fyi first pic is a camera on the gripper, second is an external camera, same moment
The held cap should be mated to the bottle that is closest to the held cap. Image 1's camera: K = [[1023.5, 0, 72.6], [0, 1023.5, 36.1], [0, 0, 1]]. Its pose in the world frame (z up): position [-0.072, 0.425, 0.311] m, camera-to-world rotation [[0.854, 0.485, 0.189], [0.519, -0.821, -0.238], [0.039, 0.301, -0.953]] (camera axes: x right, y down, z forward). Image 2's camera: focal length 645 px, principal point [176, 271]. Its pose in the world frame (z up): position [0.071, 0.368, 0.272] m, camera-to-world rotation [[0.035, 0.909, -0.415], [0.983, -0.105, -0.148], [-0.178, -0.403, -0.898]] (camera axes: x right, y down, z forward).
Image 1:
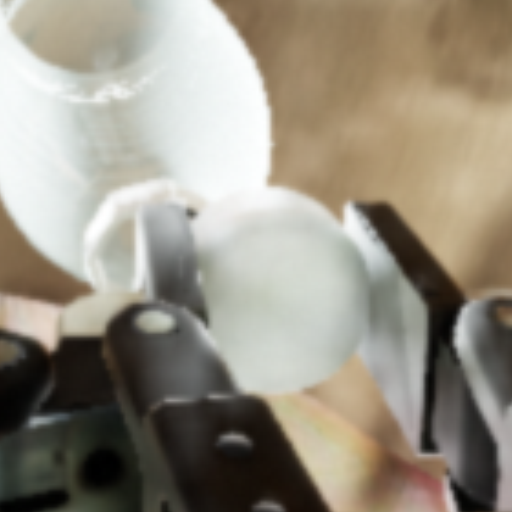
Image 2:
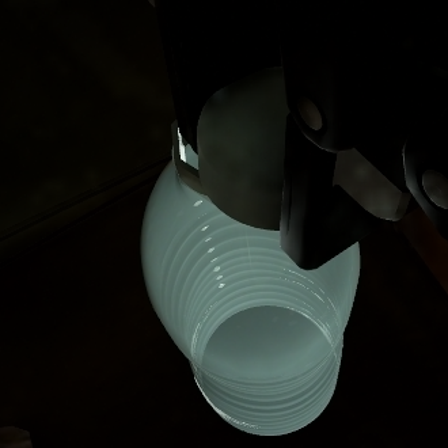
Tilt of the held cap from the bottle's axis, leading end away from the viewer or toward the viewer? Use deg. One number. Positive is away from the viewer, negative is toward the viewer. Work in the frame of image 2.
-6
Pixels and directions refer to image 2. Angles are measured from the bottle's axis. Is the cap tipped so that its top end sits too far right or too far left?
right
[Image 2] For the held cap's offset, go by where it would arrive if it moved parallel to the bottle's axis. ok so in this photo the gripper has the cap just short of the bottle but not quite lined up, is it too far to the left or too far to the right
too far to the right
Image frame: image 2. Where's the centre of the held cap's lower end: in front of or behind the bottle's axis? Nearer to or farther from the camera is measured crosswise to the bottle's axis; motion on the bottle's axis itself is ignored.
In front
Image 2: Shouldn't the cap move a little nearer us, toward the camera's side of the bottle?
No
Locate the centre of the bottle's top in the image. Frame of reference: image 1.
[161, 267]
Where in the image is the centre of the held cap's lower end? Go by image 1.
[262, 275]
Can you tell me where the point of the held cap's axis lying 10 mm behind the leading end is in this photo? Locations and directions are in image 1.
[275, 300]
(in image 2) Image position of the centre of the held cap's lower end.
[276, 166]
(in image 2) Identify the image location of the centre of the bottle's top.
[227, 133]
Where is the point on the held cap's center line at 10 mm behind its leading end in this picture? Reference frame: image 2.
[280, 129]
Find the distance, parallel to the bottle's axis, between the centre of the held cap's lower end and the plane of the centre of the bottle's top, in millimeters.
5 mm
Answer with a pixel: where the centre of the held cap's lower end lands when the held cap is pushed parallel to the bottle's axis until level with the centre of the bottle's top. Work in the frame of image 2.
[277, 180]
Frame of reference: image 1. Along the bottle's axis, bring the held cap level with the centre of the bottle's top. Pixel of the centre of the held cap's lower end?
[255, 259]
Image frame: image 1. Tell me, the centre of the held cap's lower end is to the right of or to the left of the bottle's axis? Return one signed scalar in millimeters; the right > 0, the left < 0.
15
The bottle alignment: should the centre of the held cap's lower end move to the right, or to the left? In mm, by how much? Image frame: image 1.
Left, 15 mm
